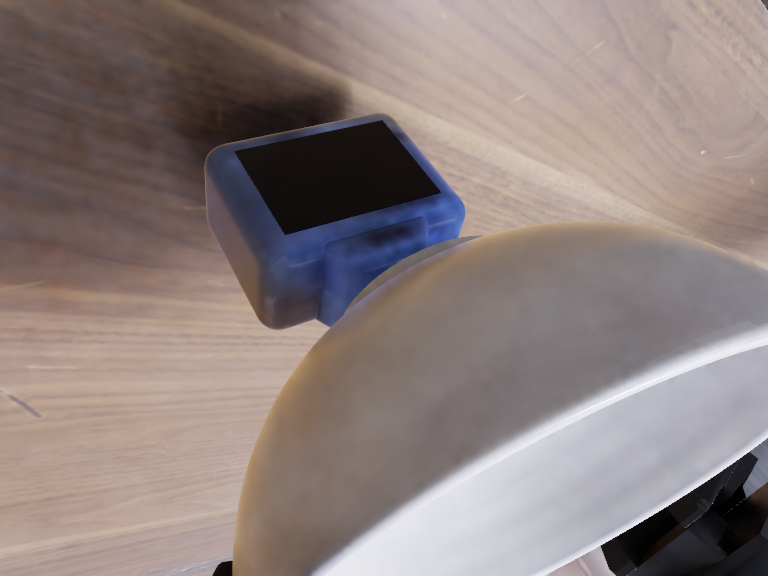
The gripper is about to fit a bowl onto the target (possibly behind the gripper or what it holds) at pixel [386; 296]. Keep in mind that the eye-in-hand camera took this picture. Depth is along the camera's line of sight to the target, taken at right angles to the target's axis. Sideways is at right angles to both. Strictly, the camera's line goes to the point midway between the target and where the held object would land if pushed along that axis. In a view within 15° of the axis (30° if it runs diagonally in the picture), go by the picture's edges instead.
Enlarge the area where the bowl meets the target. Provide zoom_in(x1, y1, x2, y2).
zoom_in(170, 130, 600, 560)
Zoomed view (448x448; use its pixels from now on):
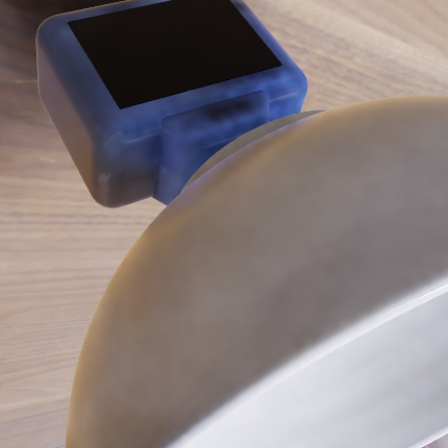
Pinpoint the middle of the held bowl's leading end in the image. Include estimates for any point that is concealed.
(271, 183)
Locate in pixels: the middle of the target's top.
(225, 172)
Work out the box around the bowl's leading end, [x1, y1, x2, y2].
[173, 109, 364, 245]
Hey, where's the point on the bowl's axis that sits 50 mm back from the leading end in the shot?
(367, 354)
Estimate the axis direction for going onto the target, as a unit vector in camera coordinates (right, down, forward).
[-0.48, -0.71, 0.51]
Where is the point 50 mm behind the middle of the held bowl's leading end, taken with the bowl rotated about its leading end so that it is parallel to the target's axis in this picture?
(384, 344)
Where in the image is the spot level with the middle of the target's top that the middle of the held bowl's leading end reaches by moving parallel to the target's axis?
(251, 155)
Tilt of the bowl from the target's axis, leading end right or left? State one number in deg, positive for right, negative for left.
5
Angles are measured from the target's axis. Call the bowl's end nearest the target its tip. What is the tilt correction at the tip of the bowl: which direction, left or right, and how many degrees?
Left, 5°
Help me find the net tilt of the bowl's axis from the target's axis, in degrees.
5 deg
